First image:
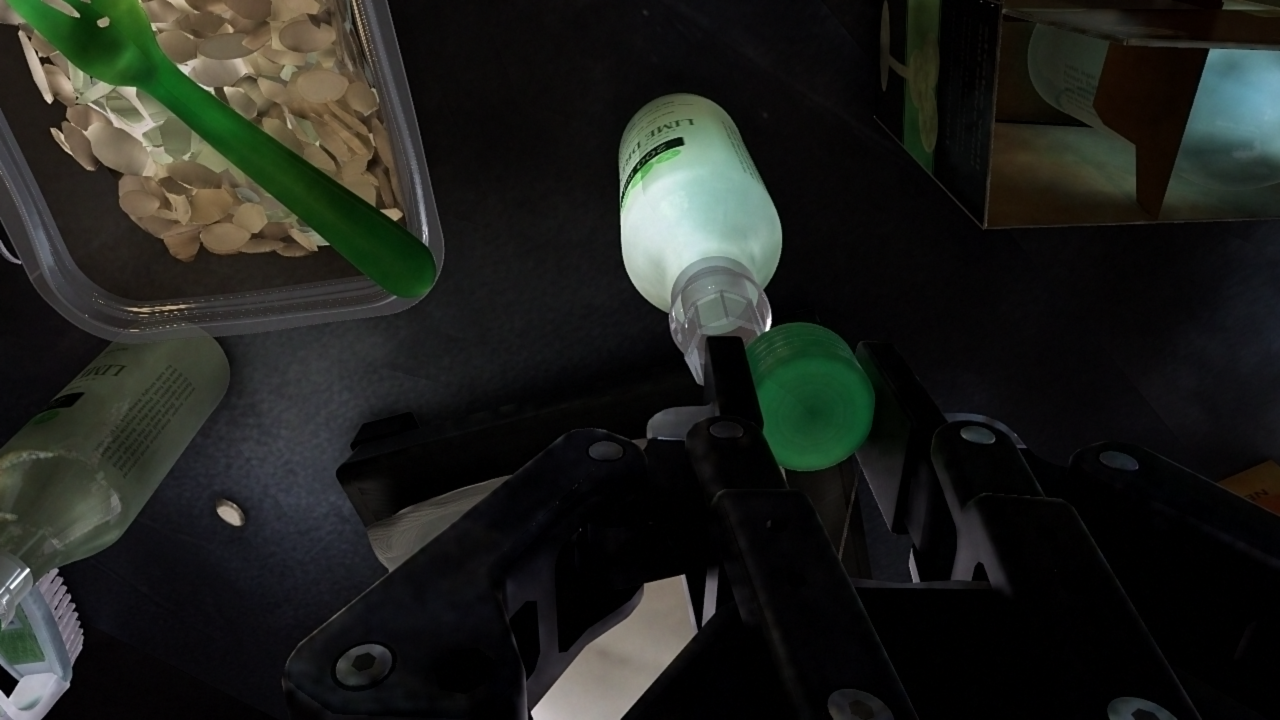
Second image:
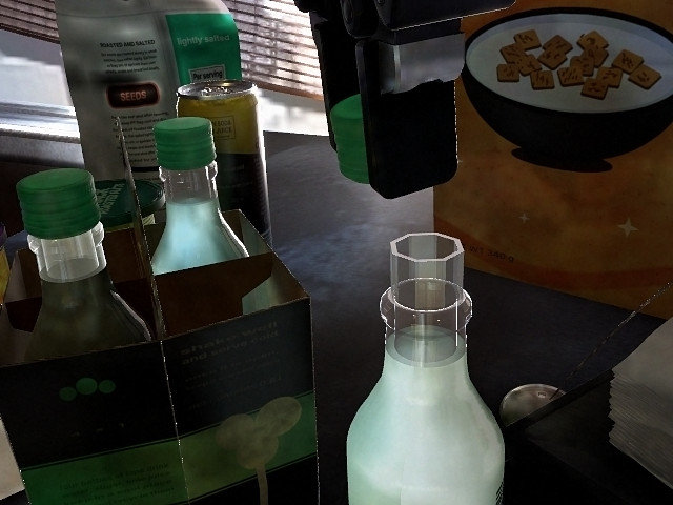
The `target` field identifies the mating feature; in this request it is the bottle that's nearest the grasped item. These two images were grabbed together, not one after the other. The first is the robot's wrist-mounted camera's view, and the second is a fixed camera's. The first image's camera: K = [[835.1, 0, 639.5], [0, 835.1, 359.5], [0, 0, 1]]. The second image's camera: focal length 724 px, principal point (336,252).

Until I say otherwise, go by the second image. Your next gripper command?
Swing the grasped item's tail end 8° right and 6° away from the camera, pivoting on its leading end. Move the grasped item 10.2 mm right and 6.8 mm toward the camera. Then guide it straight on.
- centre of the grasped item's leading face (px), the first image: (793,378)
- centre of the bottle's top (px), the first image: (728,355)
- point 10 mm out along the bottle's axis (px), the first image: (734,378)
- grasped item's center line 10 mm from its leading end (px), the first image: (802,397)
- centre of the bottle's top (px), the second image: (426,246)
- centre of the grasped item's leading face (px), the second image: (387,166)
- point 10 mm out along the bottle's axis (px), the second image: (426,211)
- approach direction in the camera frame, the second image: [0.04, 0.91, 0.41]
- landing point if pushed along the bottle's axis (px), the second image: (388,236)
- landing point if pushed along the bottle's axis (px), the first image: (776,330)
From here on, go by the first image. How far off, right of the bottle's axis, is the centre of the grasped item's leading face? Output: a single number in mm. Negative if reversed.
12.0
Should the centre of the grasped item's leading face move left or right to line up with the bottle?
left
